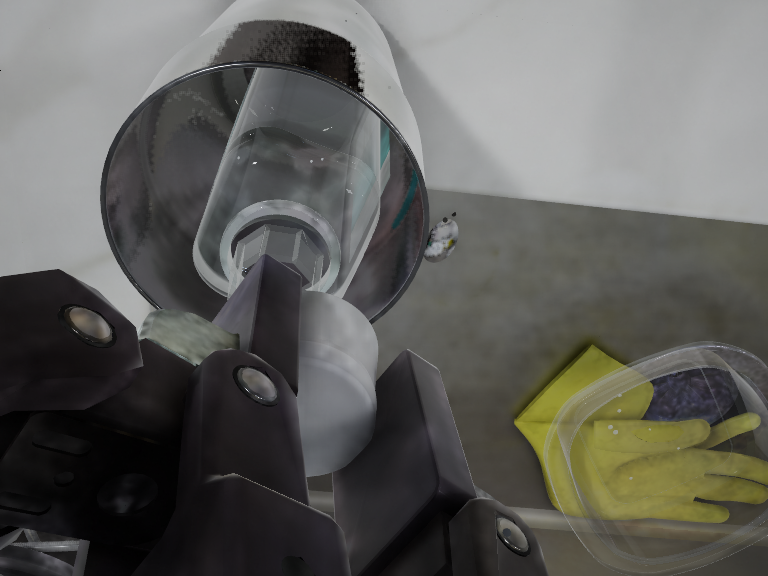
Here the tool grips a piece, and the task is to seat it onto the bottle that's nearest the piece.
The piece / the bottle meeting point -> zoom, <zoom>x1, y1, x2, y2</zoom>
<zoom>160, 170, 480, 490</zoom>
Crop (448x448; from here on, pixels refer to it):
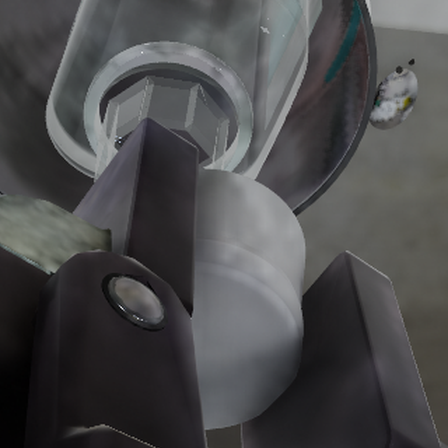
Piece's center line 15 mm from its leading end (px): (196, 330)
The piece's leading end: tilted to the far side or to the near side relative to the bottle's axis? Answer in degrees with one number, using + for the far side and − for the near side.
0.3
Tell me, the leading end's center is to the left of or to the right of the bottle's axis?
Right
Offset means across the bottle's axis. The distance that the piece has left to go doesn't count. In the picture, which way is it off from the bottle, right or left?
right
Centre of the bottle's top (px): (158, 171)
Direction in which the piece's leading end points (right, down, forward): [0.02, -0.54, 0.84]
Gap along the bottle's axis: 0.0204 m
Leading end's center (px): (209, 248)
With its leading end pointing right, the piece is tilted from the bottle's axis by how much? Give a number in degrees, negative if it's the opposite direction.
1.4
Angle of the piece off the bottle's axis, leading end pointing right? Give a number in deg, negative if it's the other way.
1.4
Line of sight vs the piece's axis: 36.9°
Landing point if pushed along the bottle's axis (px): (219, 156)
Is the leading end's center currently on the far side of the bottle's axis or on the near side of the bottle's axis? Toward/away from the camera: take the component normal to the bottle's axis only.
Near side
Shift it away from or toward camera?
Away
